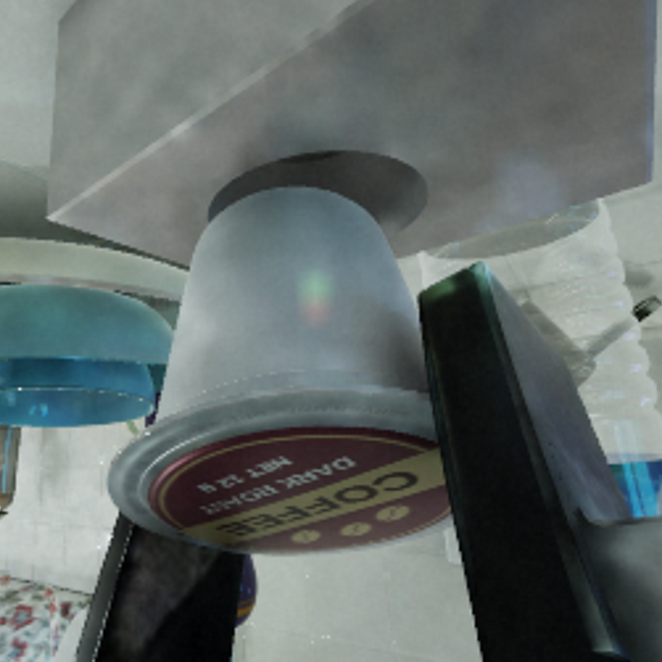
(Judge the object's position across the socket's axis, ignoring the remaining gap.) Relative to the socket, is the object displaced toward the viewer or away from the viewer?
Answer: Away from the viewer

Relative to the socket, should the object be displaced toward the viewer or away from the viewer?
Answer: Toward the viewer

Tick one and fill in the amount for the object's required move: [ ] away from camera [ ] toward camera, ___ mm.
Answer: Toward camera, 3 mm

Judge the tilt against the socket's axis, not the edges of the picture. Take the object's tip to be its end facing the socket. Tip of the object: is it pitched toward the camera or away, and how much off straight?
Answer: Away, 27°

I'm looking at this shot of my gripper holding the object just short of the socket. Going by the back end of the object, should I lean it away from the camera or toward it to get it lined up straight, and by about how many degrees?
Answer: Away from the camera, 27°

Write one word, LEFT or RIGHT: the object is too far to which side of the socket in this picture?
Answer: LEFT

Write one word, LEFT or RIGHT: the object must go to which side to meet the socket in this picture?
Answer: RIGHT
